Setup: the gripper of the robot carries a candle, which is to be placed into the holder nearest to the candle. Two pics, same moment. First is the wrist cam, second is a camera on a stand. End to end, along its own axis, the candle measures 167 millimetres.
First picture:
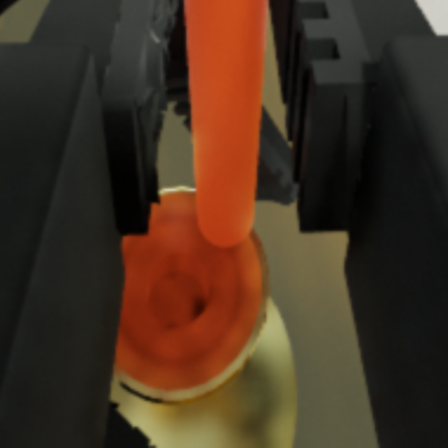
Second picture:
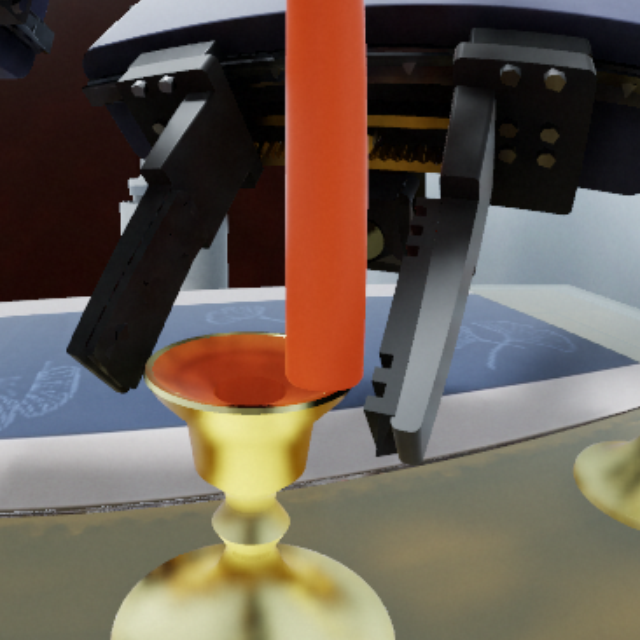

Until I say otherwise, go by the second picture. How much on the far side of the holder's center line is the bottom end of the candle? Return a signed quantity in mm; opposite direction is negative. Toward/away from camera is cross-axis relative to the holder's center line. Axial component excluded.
-7.8
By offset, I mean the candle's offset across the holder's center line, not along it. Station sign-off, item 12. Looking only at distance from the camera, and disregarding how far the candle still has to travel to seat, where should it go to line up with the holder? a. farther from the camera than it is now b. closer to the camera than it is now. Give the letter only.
a
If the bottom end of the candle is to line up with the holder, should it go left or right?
Left
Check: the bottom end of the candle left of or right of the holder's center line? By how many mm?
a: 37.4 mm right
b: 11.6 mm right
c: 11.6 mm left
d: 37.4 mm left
b
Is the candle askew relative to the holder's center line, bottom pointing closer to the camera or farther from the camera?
Closer
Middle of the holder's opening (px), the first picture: [179, 278]
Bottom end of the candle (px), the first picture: [225, 217]
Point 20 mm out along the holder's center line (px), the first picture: [182, 232]
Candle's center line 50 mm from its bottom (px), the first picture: [226, 75]
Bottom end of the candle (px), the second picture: [324, 379]
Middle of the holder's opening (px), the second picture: [250, 362]
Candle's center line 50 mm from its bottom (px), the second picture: [325, 41]
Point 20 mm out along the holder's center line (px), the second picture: [251, 240]
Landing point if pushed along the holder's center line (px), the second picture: [323, 383]
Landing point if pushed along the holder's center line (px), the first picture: [225, 218]
